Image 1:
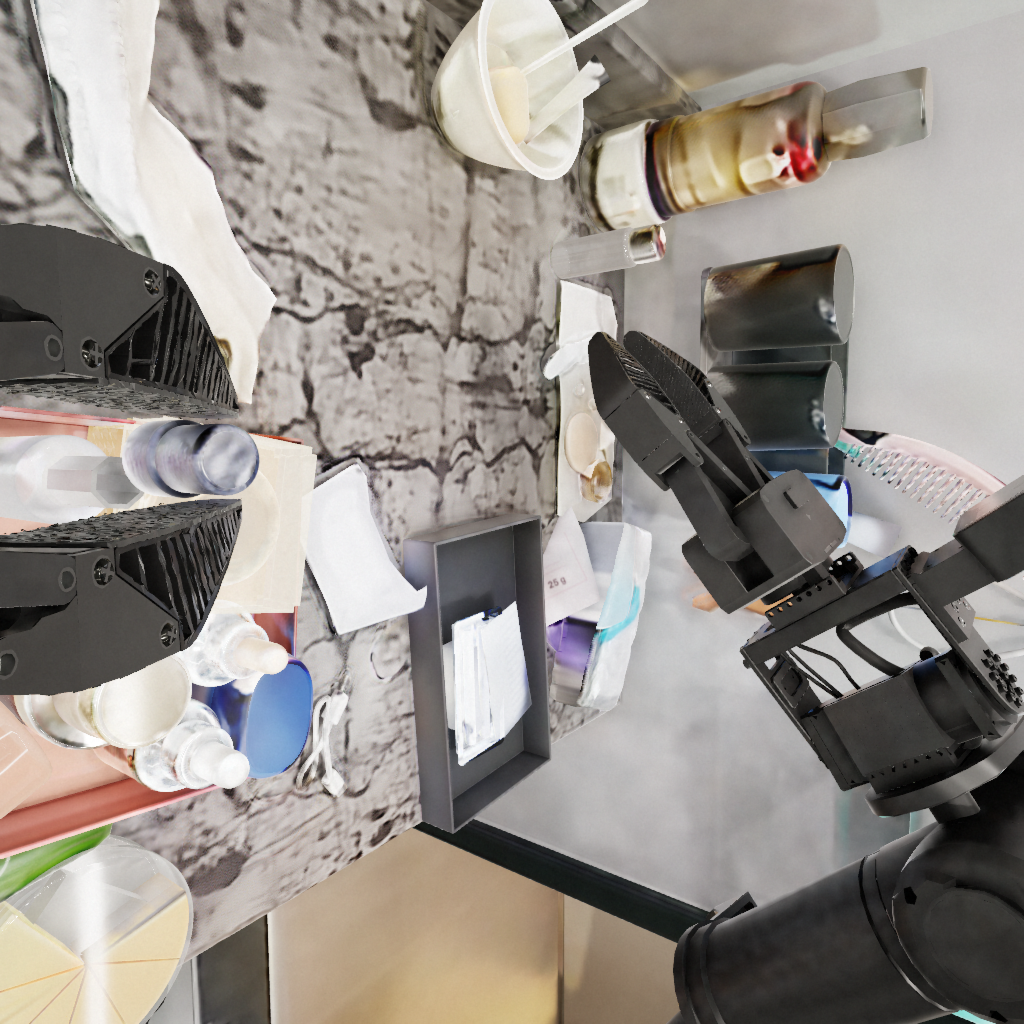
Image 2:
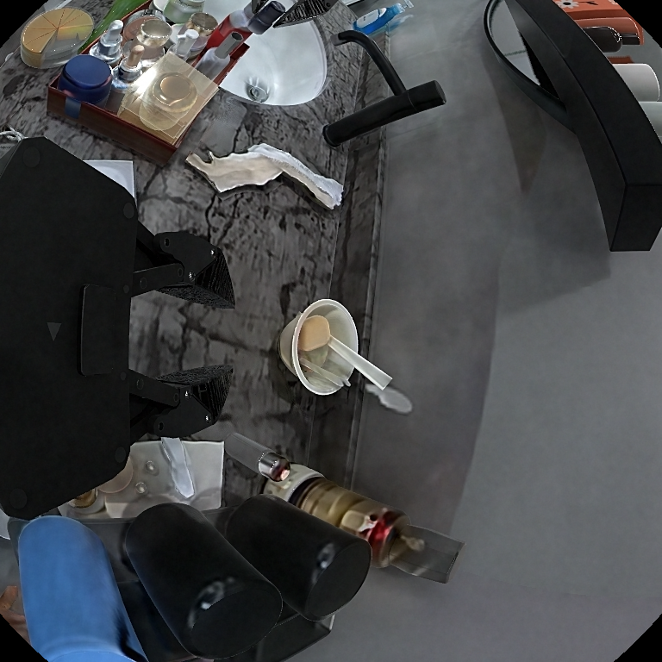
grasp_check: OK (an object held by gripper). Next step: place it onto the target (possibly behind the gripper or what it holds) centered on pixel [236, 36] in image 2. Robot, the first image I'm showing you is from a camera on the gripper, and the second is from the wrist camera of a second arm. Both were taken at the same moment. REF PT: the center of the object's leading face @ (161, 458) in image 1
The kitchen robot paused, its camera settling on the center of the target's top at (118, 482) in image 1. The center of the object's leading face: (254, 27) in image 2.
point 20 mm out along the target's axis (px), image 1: (152, 484)
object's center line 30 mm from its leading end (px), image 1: (219, 459)
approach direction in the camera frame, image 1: [-0.80, -0.05, 0.60]
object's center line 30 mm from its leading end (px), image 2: (275, 9)
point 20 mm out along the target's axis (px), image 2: (248, 24)
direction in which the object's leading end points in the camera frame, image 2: [-0.74, 0.02, 0.67]
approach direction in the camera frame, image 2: [-0.74, 0.00, 0.67]
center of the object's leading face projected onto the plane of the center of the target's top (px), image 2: (241, 40)
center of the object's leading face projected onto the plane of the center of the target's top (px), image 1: (124, 458)
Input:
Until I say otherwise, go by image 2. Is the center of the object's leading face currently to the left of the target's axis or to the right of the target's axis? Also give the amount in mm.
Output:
right, 7.3 mm
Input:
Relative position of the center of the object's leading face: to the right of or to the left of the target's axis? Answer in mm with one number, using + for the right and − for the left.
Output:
7.3
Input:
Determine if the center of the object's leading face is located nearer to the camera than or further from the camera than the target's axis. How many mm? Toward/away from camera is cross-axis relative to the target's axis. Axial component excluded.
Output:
nearer, 1.3 mm
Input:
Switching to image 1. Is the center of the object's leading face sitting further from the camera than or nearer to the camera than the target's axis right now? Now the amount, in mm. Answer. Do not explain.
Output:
further, 1.5 mm
